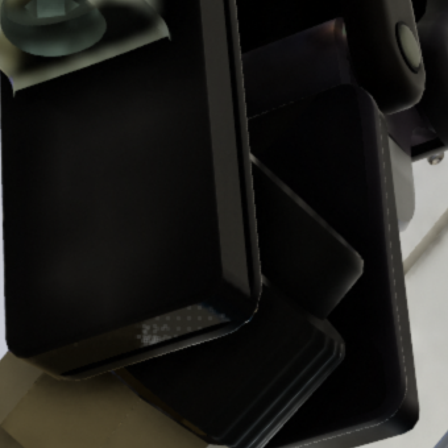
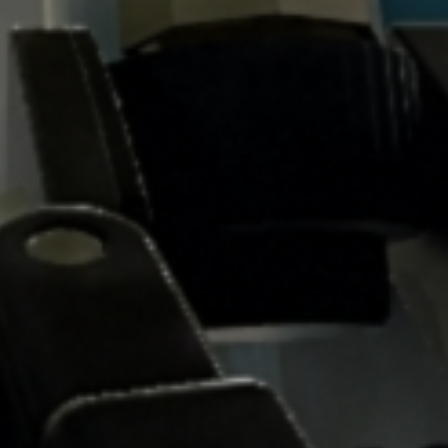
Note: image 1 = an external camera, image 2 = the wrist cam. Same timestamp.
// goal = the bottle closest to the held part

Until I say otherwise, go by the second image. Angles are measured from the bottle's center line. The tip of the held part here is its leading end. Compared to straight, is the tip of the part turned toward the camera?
Yes

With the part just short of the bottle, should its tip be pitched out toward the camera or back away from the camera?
Back away from the camera

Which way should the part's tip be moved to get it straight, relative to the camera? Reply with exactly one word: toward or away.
away

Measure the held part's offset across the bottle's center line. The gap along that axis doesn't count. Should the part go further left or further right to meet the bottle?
right

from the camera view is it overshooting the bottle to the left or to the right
to the left

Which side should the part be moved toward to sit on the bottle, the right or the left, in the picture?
right
